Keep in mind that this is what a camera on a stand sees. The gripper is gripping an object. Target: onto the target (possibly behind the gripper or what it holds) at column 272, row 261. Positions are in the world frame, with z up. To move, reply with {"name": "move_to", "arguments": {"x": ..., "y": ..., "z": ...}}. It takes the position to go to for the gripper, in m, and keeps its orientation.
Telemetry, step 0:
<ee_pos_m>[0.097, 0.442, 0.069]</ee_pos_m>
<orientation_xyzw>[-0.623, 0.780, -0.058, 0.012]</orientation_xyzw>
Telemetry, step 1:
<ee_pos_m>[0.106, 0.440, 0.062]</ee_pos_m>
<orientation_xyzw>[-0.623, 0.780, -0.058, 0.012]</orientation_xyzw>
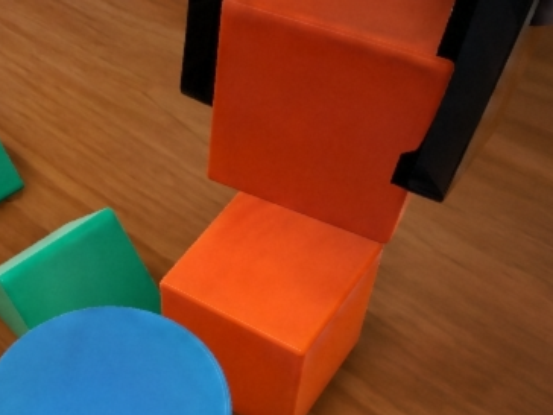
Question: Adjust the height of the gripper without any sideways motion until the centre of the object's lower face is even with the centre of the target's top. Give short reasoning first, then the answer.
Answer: Now at [0.106, 0.440, 0.062]
Move by [0.000, 0.000, -0.022]
x: 0.106 + 0.000 = 0.106
y: 0.440 + 0.000 = 0.440
z: 0.062 - 0.022 = 0.040
Final answer: {"name": "move_to", "arguments": {"x": 0.106, "y": 0.440, "z": 0.040}}
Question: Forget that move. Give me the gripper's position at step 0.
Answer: [0.097, 0.442, 0.069]
